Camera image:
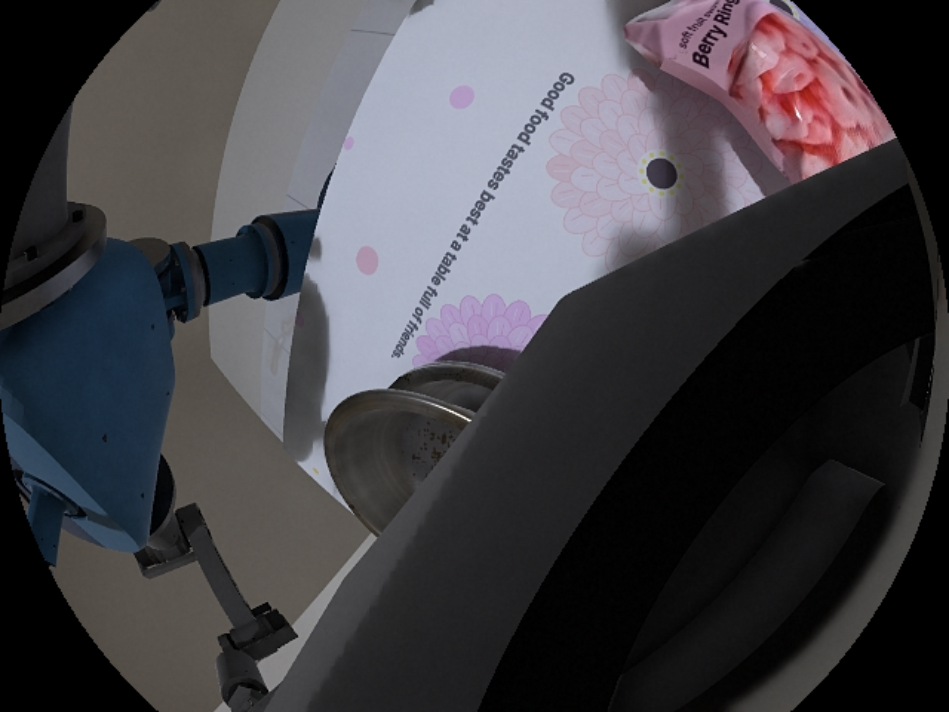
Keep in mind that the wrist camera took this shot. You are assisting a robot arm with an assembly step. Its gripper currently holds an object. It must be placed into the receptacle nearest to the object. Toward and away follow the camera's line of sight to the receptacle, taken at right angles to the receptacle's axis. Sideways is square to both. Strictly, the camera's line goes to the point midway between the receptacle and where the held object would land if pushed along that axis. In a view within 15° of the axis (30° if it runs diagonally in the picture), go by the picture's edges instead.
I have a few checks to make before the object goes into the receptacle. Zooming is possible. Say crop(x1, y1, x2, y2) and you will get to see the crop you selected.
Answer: crop(270, 230, 670, 630)
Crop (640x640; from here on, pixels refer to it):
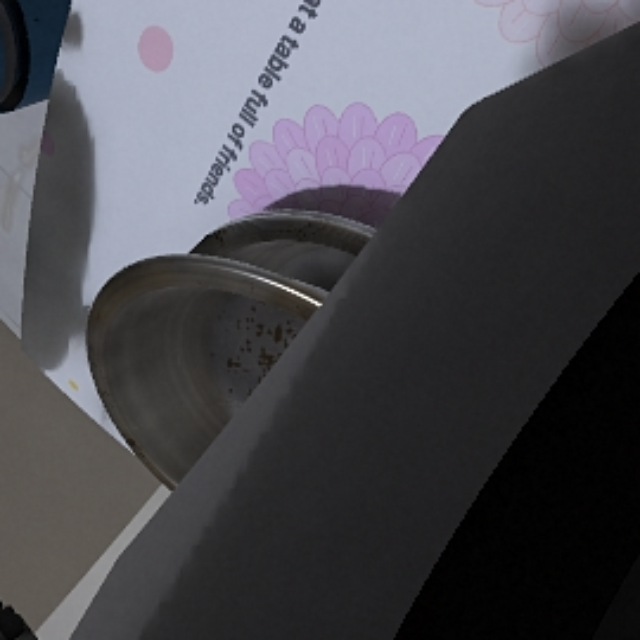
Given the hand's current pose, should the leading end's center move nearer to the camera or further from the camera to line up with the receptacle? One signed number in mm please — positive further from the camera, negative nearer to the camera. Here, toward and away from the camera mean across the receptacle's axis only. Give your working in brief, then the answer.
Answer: Leading end at (305, 377), receptacle at (317, 383)
Gap along the axis ≈ 7.2 mm
Pushed straight in, it lands at (311, 368)
Its miss has a component of 9.7 px nearer to the camera
Scale that way ≈ 1.31 px/mm
Offset = 9.7 / 1.31 = 7.4 mm
Answer: 7.4
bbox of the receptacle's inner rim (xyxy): [183, 240, 479, 486]
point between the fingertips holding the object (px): (357, 328)
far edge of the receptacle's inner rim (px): (269, 453)
